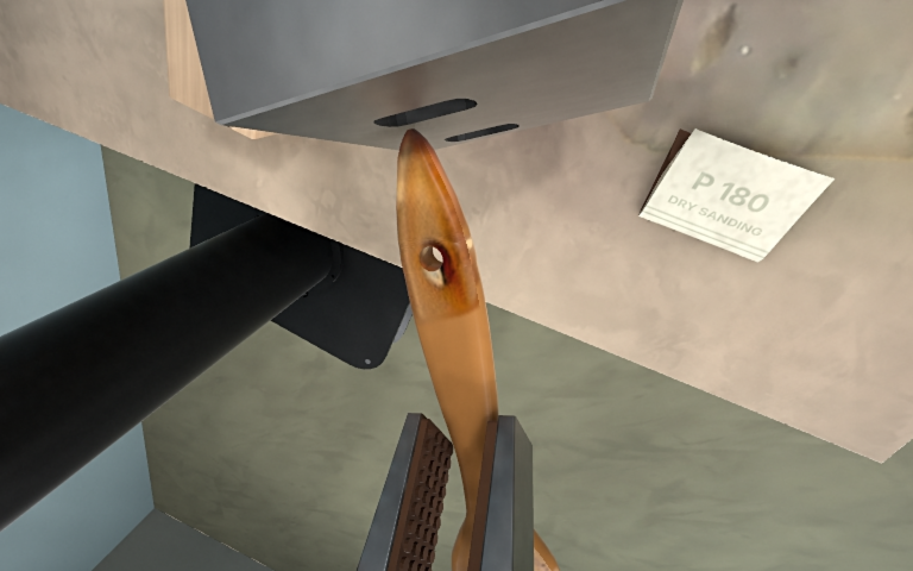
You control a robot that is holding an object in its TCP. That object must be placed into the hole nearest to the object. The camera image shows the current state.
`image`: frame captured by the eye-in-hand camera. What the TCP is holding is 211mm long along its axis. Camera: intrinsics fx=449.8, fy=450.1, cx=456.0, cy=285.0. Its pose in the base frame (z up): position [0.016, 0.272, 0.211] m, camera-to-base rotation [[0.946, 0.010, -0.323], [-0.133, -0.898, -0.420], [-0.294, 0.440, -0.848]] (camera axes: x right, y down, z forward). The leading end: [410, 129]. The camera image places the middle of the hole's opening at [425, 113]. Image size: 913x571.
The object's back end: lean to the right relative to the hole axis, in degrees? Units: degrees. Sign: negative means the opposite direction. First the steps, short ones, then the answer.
Leading end at [410, 129]
50 mm back along its center line: [451, 318]
If it were straight, that would be at [444, 324]
The difference has a component of 6.9 px to the right
At about 3.72 px/mm, that's 6.9 / 3.72 = 1.9 mm
Its back end leans asin(1.9 / 50) = 2° that way, so its leading end points to the left
Answer: 2
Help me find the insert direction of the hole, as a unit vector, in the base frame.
[-0.11, 0.96, -0.24]
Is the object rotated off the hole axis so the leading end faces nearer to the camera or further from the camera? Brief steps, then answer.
If it were straight, the object would be seen about 80° from end-on
It's seen about 84° from end-on
Its back end leans 84 - 80 = 4° further from the camera, so its leading end points nearer to the camera
Answer: nearer
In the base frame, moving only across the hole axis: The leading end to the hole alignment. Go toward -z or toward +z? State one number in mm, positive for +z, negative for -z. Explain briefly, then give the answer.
Move to the right ≈ 4.0 mm, along [0.92, 0.01, -0.38]
Move further from the camera ≈ -8.7 mm, along [-0.37, -0.27, -0.89]
z: 4.0 × -0.38 + -8.7 × -0.89 = 6.2 mm
Answer: 6.2
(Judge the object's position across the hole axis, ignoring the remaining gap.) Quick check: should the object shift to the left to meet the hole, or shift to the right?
It should shift to the right.
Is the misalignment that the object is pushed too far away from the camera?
Yes
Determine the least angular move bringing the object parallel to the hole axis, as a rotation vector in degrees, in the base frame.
[-5, -1, 0]
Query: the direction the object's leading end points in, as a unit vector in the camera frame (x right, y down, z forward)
[-0.19, -0.95, -0.24]
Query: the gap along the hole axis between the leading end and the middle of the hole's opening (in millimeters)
1.3
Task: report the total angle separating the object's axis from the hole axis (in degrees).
5
